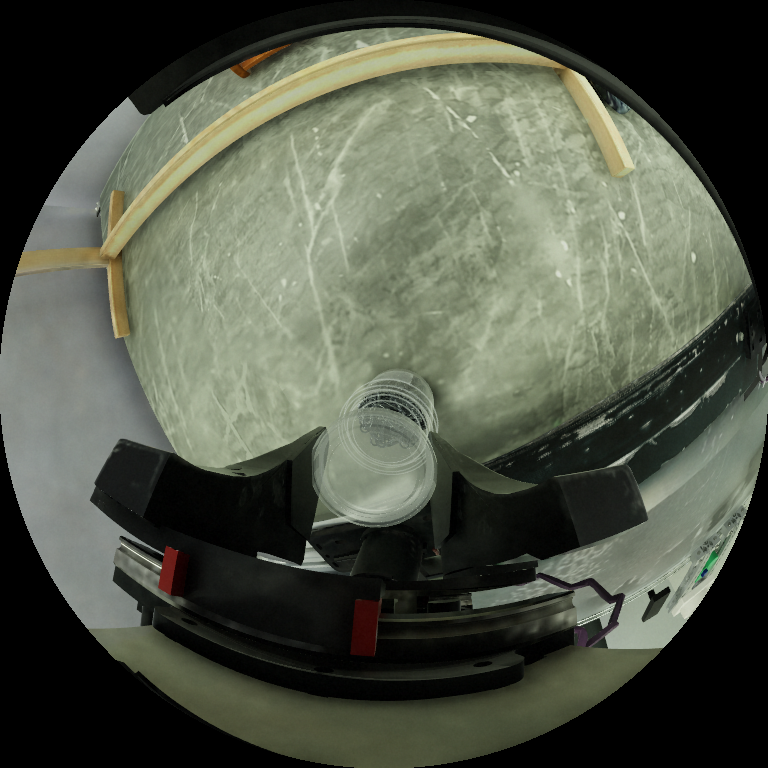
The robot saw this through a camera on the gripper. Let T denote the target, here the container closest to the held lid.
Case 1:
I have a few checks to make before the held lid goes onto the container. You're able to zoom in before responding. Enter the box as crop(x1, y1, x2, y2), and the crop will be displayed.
crop(250, 300, 480, 530)
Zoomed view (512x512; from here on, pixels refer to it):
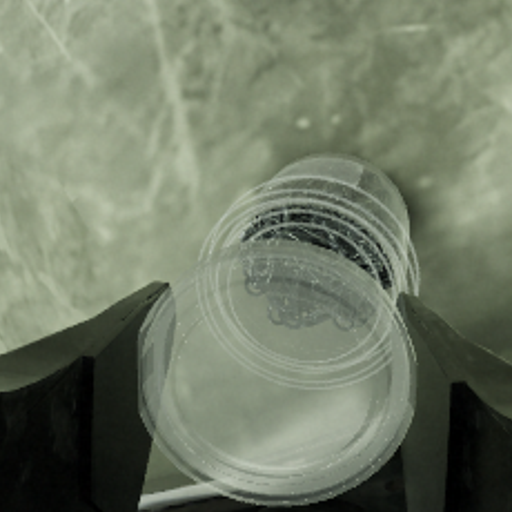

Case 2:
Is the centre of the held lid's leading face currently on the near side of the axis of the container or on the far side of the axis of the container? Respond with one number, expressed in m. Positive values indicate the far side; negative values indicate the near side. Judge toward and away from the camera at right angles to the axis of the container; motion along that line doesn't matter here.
0.003

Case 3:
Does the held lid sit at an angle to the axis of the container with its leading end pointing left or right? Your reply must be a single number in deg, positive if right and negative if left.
-5

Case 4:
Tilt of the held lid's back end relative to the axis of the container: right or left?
Right

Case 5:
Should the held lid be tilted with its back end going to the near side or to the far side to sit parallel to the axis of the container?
Far side

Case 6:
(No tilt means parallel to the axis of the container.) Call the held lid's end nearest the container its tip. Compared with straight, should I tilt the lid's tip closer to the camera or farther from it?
Closer to the camera.
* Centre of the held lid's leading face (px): [276, 368]
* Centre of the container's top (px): [302, 298]
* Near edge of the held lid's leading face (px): [323, 246]
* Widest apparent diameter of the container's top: 186 px
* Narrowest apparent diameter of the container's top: 161 px
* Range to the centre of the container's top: 15.4 cm
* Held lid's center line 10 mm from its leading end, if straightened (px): [265, 395]
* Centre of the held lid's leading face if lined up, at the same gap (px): [277, 358]
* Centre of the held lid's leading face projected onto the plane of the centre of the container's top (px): [301, 307]
